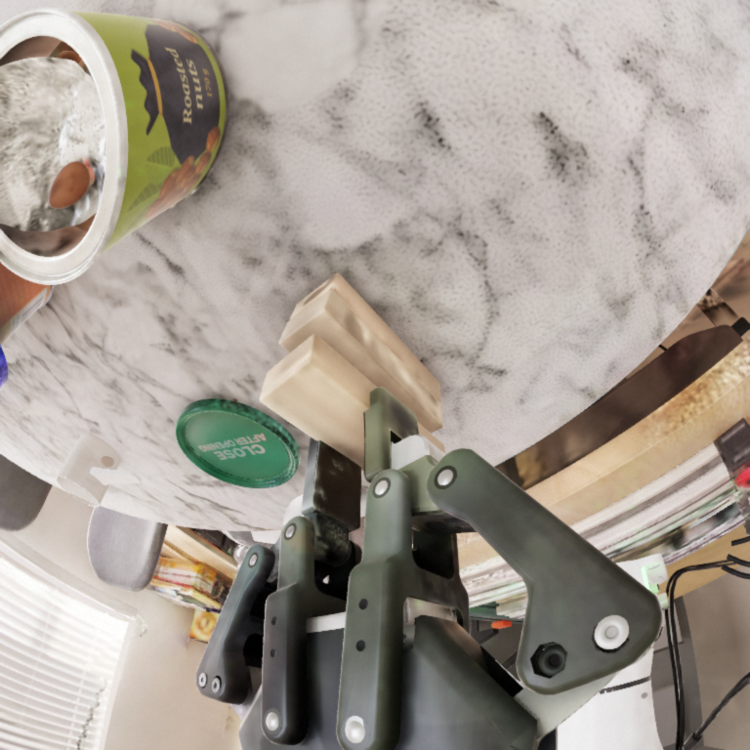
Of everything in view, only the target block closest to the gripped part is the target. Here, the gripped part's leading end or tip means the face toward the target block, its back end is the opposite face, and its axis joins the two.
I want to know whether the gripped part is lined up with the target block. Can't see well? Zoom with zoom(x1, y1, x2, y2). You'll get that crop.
zoom(130, 200, 470, 540)
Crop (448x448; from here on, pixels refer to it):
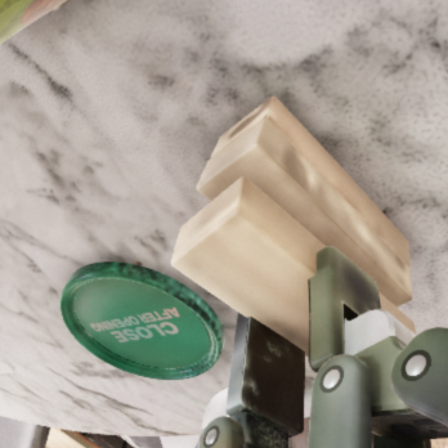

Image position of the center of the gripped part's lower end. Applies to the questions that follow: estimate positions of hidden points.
(308, 280)

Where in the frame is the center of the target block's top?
(312, 249)

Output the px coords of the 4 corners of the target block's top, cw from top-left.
(192, 189), (256, 141), (415, 300), (353, 327)

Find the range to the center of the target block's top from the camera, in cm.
14.8 cm

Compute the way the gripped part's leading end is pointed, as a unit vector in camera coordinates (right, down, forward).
[-0.04, -0.64, 0.77]

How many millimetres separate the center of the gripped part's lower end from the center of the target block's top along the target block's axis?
11.0 mm

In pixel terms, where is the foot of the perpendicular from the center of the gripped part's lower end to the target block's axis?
(309, 276)

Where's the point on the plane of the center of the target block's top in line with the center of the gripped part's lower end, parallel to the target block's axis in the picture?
(311, 253)

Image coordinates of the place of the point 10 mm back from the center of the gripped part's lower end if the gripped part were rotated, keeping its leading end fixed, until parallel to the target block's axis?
(304, 306)

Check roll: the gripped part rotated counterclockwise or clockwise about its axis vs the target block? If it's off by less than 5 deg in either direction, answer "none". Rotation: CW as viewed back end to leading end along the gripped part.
none

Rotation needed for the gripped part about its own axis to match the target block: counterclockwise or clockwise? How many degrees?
Clockwise, 1 deg

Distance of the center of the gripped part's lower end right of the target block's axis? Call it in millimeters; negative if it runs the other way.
-0.1

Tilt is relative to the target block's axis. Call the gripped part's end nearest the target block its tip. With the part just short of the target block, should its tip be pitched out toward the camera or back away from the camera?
Out toward the camera

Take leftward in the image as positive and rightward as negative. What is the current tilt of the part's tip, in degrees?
6°

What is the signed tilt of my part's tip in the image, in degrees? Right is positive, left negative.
-6°

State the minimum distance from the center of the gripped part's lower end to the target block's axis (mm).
1.6 mm
